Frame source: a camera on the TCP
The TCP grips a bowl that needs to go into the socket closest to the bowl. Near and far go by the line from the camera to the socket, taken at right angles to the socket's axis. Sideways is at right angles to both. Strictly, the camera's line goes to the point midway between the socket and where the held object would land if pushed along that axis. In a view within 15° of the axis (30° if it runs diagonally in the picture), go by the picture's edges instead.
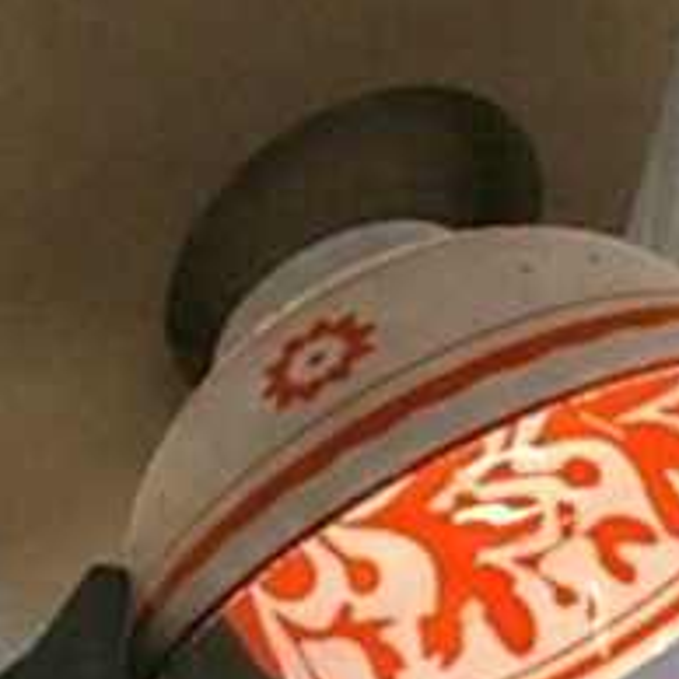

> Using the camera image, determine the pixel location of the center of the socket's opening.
(365, 270)

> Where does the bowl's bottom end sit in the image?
(351, 333)

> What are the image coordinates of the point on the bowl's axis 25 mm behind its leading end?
(415, 447)

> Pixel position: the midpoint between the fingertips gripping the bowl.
(143, 562)

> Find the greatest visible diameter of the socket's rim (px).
421

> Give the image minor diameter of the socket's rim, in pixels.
279

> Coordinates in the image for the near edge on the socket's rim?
(273, 138)

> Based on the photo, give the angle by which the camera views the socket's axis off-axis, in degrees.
50

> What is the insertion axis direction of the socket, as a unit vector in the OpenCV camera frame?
[-0.33, -0.76, 0.56]

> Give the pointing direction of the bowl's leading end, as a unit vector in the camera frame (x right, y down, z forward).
[-0.29, -0.80, 0.52]

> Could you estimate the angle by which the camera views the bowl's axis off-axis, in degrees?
54

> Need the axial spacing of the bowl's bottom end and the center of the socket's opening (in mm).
5.5

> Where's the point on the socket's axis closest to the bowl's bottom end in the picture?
(381, 291)

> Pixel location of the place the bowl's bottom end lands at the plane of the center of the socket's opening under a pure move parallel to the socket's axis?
(337, 312)

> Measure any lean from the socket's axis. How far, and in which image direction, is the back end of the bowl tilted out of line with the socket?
4° to the left

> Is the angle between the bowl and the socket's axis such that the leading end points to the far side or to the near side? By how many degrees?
1° to the near side

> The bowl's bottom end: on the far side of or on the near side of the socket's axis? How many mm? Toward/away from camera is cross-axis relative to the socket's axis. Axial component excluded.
4.7 mm to the far side

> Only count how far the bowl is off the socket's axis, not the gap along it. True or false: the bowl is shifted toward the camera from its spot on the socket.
False
